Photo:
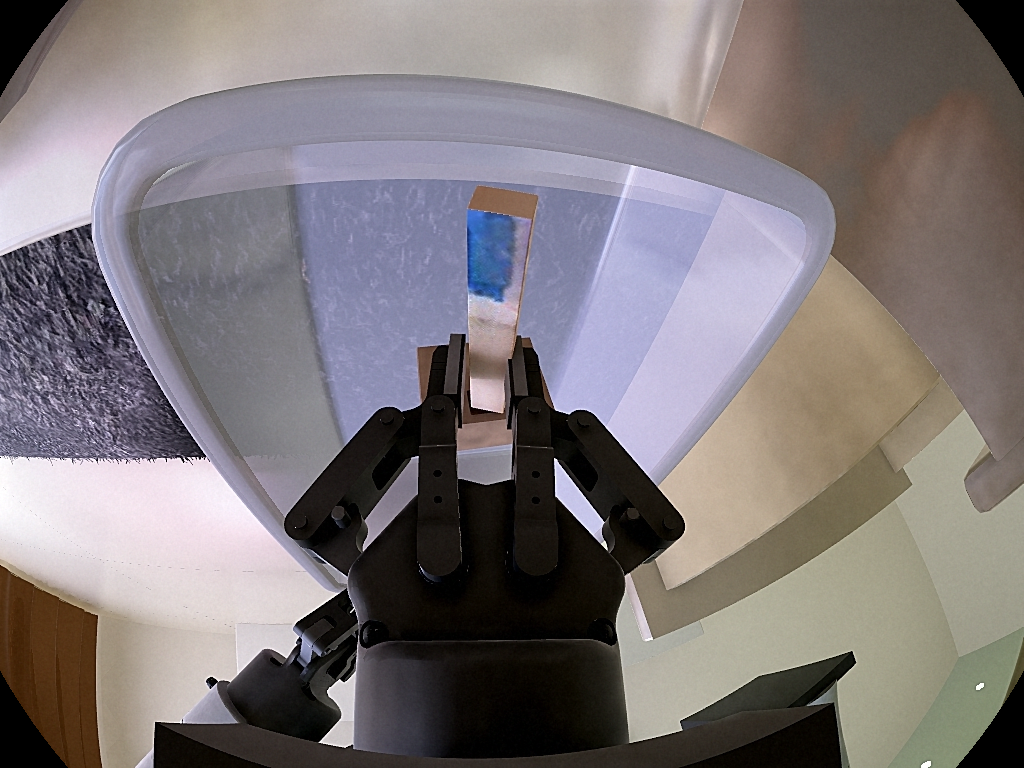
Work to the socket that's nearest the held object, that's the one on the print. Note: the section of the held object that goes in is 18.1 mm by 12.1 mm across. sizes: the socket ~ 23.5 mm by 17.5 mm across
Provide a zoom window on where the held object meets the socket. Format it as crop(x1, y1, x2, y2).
crop(420, 300, 570, 450)
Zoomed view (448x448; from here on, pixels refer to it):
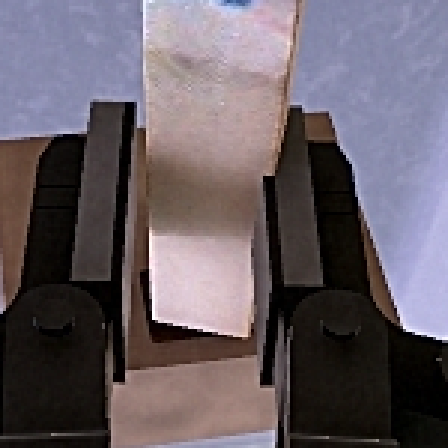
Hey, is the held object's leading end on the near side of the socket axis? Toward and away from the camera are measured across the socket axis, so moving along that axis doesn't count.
yes
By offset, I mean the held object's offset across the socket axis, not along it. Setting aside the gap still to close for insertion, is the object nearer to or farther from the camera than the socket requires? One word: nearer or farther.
nearer
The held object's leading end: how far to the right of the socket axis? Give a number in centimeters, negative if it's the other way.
-0.01
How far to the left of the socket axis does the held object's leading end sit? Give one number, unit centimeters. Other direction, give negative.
0.01
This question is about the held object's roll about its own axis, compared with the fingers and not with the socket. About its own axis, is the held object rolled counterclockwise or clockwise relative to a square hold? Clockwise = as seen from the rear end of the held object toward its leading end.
clockwise
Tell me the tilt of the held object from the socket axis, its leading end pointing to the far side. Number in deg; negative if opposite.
14
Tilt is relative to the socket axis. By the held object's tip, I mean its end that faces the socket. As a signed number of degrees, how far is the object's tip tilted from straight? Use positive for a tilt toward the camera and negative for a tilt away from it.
-14°
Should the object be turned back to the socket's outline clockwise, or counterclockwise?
counterclockwise
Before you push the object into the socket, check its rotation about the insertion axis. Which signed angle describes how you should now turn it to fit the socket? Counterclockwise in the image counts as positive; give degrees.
+21°
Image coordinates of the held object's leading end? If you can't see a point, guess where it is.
(206, 301)
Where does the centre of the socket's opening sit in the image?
(207, 299)
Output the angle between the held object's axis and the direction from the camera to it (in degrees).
24°
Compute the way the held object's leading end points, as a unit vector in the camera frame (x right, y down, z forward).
[-0.08, 0.45, 0.89]
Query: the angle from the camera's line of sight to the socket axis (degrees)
39°
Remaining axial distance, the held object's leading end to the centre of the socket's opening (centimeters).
0.29 cm
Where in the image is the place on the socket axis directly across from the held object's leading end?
(208, 289)
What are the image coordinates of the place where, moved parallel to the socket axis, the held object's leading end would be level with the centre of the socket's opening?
(205, 311)
